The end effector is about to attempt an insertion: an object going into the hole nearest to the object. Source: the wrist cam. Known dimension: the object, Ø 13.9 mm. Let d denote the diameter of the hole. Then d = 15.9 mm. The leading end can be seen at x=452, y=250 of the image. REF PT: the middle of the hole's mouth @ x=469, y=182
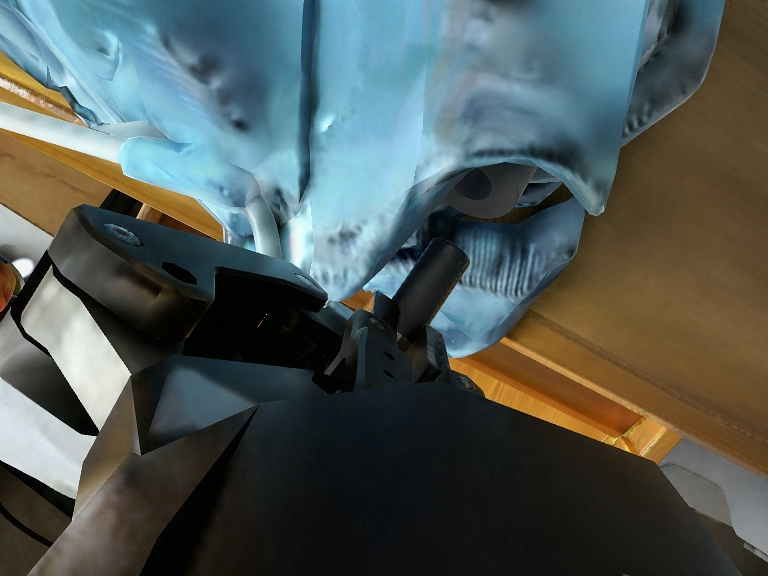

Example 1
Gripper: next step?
Swing the object's back end 2.2° to the right and 15.4° nearer to the camera, pivoting on its leading end. Shift the object 0.68 cm to the left and 0.26 cm further from the camera. Then slide it straight in.
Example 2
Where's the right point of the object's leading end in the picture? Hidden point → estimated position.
x=471, y=262
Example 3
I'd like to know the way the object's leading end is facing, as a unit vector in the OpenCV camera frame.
[0.56, -0.80, 0.21]
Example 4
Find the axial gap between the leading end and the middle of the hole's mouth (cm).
2.84 cm
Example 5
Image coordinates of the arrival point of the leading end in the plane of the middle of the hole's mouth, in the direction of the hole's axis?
x=490, y=188
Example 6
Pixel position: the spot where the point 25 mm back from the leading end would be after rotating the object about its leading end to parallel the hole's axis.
x=414, y=311
